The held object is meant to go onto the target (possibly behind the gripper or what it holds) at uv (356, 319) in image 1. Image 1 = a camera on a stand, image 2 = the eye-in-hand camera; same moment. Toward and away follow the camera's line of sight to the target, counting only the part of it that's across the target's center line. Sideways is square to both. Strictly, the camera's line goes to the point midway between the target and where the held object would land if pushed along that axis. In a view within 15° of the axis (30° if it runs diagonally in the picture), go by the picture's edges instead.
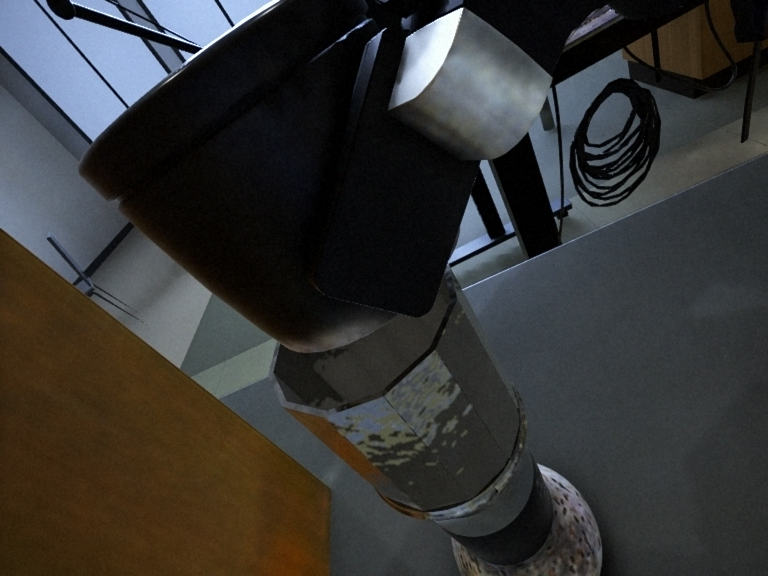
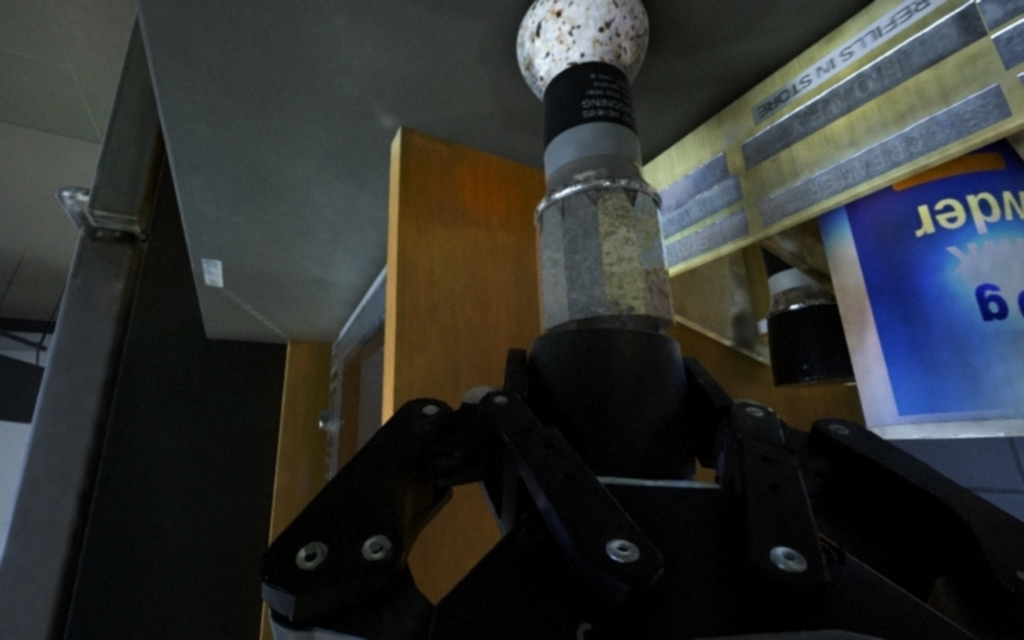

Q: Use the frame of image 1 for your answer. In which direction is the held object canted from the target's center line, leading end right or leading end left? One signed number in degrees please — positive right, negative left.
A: 2
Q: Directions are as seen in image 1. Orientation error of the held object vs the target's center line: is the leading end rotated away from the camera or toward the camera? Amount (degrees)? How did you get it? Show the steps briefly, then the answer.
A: If it were straight, the held object would be seen about 60° from end-on
It's seen about 64° from end-on
Its rear end leans 64 - 60 = 4° away from the camera, so its leading end points toward the camera
Final answer: 4° toward
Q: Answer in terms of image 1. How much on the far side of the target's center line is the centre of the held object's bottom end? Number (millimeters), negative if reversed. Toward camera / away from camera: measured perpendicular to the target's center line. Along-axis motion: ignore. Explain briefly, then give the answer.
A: Image 1: leading end at (364, 270), target at (356, 319)
Image 2: leading end at (602, 344), target at (607, 333)
Let g be the gap along the axis, d the offset away from image 1's camera, and s the offset to the right in image 1
s ≈ 8.3 mm
In image 1 it looks 8.1 mm out along the axis: 0.82 g + 0.57 d - 0.03 s = 8.1
In image 2 it looks -1.9 mm across the axis (right is positive): -0.91 d + 0.41 s = -1.9
Solving: g = 6.1 mm, d = 5.8 mm
Final answer: 5.8
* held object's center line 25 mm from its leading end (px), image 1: (299, 185)
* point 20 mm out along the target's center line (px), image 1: (309, 257)
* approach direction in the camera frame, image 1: [0.46, 0.69, 0.56]
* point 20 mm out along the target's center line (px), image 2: (612, 385)
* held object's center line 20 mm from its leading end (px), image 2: (602, 401)
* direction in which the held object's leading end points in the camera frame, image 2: [0.05, -0.97, 0.25]
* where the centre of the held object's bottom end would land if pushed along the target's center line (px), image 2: (601, 327)
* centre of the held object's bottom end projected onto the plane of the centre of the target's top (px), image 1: (376, 288)
